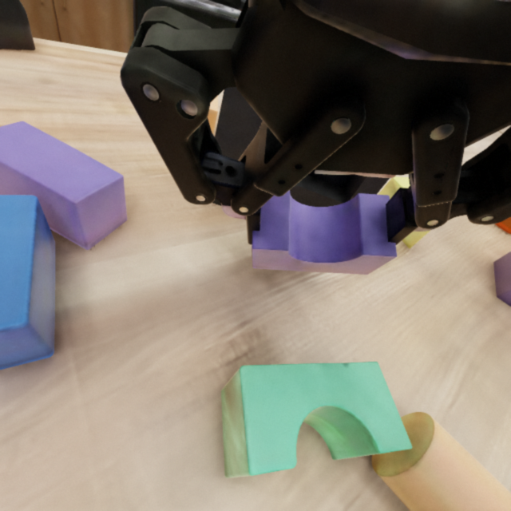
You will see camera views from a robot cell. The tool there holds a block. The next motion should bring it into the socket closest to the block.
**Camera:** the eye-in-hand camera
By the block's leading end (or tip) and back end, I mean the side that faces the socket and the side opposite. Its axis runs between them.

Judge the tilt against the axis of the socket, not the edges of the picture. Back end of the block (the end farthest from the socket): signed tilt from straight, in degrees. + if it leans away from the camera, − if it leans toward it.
25°

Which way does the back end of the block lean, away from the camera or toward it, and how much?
Away from the camera, 25 degrees.

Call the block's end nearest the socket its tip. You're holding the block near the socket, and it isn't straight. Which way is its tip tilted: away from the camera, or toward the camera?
toward

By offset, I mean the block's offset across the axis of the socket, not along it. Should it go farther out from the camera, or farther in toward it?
Farther in toward the camera, 3.7 mm.

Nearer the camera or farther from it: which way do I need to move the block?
Nearer the camera.

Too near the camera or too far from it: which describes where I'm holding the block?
Too far from it.

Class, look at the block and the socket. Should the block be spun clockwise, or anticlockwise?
clockwise

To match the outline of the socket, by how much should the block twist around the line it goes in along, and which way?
Clockwise, 15°.

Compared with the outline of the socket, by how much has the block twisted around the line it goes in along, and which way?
Anticlockwise, 15°.
